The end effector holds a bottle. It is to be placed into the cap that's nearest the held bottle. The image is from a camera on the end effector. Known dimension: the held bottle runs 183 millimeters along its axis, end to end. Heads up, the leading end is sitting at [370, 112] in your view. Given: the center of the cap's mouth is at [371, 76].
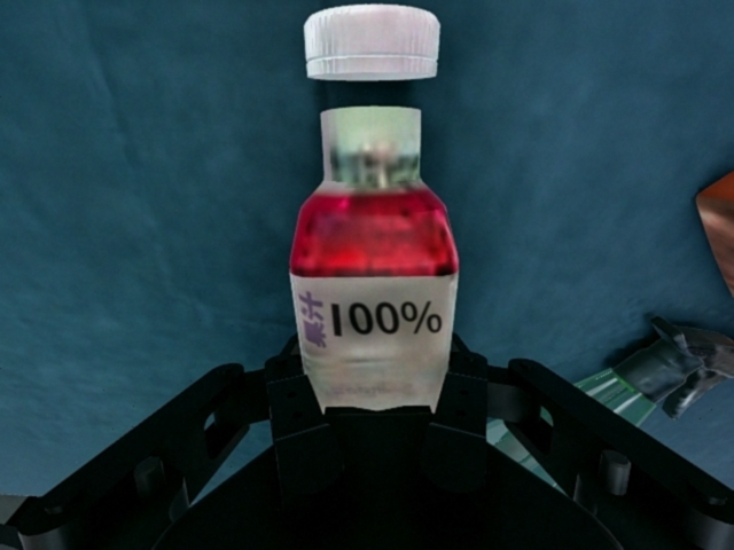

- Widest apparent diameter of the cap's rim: 114 px
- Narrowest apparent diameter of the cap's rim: 8 px
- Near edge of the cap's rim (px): [371, 71]
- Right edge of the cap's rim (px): [428, 76]
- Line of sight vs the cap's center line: 87 degrees
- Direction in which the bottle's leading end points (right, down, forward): [-0.02, -0.91, -0.42]
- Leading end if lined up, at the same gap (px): [371, 112]
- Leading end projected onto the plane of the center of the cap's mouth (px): [370, 76]

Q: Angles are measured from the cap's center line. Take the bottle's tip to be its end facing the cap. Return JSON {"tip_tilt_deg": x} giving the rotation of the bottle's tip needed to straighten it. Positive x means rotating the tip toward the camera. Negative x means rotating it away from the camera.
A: {"tip_tilt_deg": 7}

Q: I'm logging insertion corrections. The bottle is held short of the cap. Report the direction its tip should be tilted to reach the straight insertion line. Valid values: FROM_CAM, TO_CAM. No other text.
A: TO_CAM

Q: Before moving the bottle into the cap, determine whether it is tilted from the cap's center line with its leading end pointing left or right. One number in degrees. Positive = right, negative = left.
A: -1

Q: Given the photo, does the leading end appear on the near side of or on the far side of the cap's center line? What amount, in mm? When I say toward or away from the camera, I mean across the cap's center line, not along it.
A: Hard to tell from this view: probably between 10.0 mm to the near side and 12.0 mm to the far side. A closer look or another angle would help.
